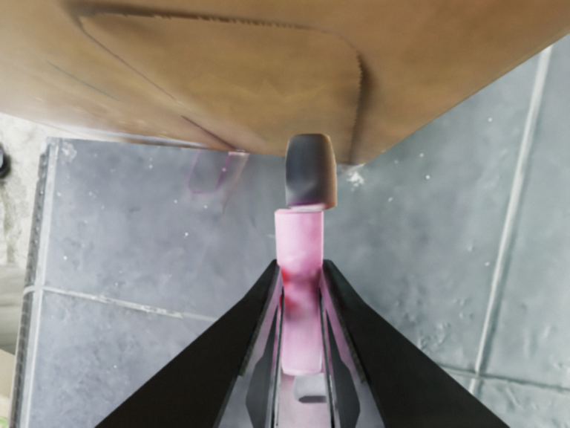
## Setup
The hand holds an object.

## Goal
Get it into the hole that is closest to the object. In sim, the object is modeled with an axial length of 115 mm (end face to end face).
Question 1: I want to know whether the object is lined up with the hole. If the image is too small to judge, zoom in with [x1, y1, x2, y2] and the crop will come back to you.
[200, 218, 410, 428]
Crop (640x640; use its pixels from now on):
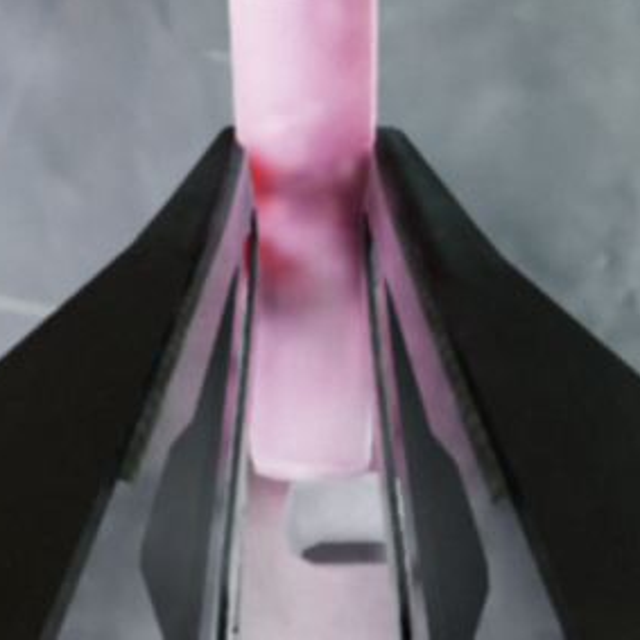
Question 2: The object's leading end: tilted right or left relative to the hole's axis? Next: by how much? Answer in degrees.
left, 5°
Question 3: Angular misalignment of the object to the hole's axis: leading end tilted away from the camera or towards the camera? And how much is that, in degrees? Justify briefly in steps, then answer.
Leading end at (310, 451)
50 mm back along its center line: (305, 203)
If it were straight, that would be at (283, 265)
The difference has a component of 65.1 px away from the camera
At about 5.73 px/mm, that's 65.1 / 5.73 = 11.4 mm
Its tail end leans asin(11.4 / 50) = 13° that way, so its leading end points towards the camera
So: towards, 13°
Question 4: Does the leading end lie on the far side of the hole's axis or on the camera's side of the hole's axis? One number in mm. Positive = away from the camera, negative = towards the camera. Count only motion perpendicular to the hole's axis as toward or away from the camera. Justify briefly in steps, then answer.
Leading end at (310, 451), hole at (348, 516)
Gap along the axis ≈ 5.4 mm
Pushed straight in, it lands at (312, 467)
Its miss has a component of 53.2 px away from the camera
Scale that way ≈ 6.77 px/mm
Offset = 53.2 / 6.77 = 7.9 mm
So: 7.9
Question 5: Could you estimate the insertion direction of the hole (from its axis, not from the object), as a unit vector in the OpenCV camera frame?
[0.11, 0.86, 0.50]
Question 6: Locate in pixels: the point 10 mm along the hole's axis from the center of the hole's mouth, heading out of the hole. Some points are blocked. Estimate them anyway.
(345, 487)
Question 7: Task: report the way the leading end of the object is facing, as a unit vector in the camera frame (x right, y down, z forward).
[0.04, 0.96, 0.29]
